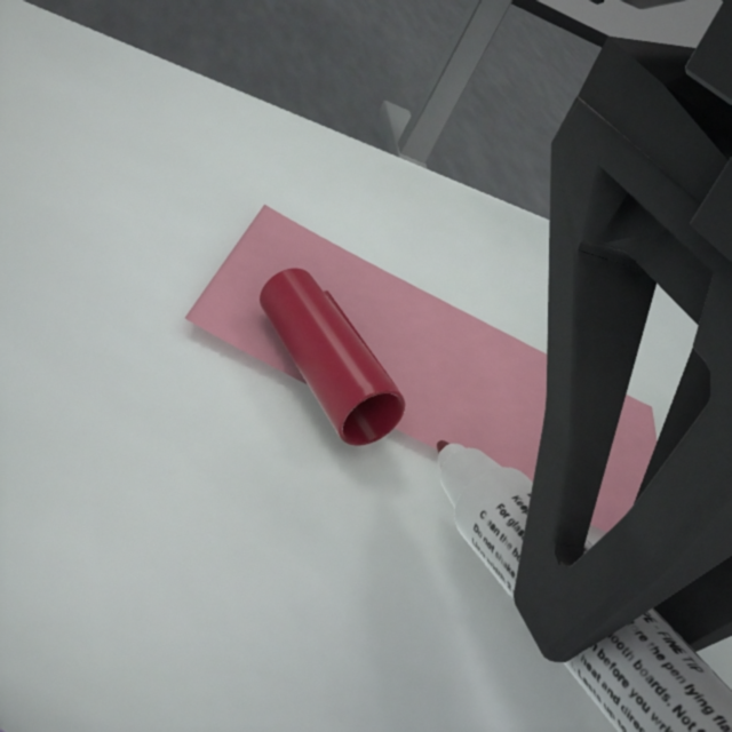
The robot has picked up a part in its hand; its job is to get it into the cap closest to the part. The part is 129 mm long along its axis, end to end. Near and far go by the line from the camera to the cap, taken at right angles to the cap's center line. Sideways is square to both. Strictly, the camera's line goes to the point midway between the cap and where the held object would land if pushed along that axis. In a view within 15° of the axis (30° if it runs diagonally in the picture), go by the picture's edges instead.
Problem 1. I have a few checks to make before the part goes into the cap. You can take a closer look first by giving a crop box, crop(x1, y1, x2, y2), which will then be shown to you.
crop(280, 330, 510, 560)
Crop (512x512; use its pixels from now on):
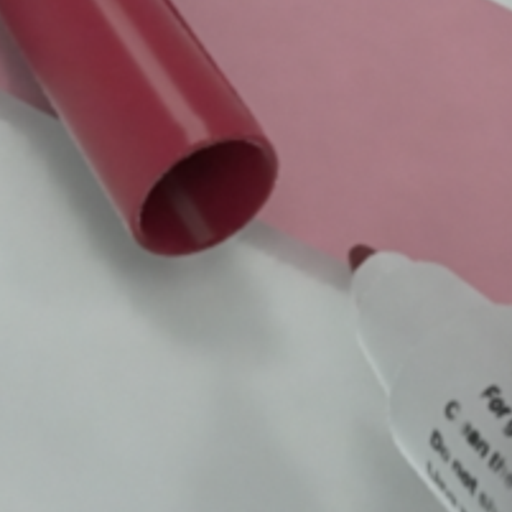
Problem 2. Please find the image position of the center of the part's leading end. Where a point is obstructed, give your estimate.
(352, 248)
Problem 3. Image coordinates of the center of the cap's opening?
(206, 197)
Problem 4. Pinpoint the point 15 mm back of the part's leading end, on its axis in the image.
(422, 328)
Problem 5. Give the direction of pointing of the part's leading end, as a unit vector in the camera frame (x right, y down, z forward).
[-0.36, -0.41, 0.84]
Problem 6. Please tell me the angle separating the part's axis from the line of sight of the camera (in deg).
38
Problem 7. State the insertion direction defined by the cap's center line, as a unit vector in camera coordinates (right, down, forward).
[-0.45, -0.64, 0.62]
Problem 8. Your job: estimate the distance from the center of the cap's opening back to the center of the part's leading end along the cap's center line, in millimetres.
9.9
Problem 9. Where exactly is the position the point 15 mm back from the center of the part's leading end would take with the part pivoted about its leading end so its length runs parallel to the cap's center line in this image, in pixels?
(435, 363)
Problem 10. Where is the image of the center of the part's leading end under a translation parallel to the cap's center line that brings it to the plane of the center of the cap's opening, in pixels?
(301, 176)
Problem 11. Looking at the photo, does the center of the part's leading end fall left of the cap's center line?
no
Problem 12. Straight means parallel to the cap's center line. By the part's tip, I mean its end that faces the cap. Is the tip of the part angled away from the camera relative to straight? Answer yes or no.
yes
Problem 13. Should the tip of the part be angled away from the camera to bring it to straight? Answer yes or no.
no
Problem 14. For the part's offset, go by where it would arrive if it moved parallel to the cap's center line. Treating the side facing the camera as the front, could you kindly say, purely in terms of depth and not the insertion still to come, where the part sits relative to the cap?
Behind it
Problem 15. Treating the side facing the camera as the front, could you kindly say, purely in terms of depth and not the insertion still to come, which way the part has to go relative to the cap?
Toward the front
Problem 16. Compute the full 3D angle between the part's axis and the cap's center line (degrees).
19
